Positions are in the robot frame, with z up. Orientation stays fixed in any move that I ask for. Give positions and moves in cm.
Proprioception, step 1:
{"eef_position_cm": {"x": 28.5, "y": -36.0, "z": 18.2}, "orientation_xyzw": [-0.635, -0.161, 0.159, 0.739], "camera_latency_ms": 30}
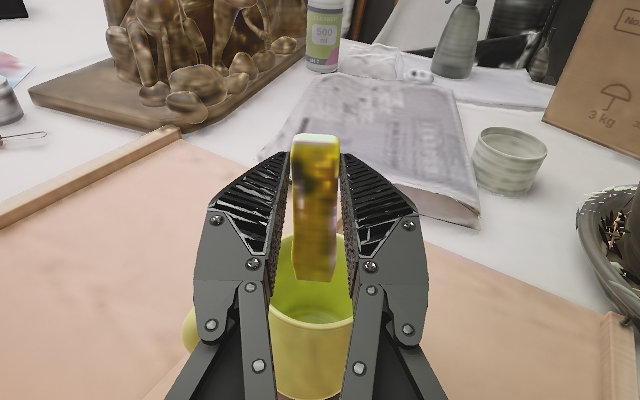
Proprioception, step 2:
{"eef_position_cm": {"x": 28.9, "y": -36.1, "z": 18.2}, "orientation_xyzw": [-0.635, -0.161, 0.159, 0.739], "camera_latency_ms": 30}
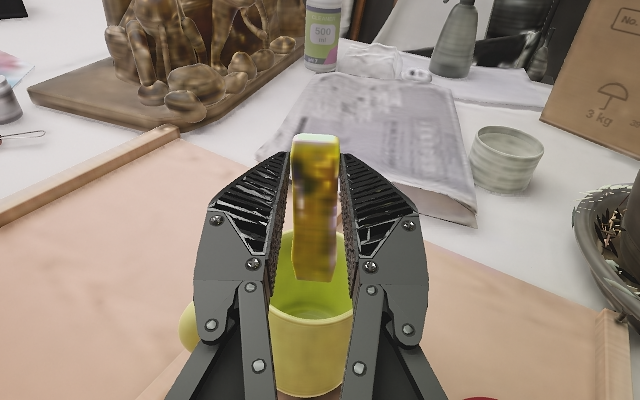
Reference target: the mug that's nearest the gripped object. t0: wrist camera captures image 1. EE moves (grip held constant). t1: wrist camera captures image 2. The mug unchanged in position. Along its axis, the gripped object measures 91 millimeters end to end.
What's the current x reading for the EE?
28.9 cm
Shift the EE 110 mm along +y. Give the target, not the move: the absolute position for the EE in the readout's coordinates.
{"x": 28.9, "y": -25.1, "z": 18.2}
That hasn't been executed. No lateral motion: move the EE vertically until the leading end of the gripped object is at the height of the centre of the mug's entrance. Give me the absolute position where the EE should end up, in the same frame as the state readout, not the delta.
{"x": 28.9, "y": -36.1, "z": 18.0}
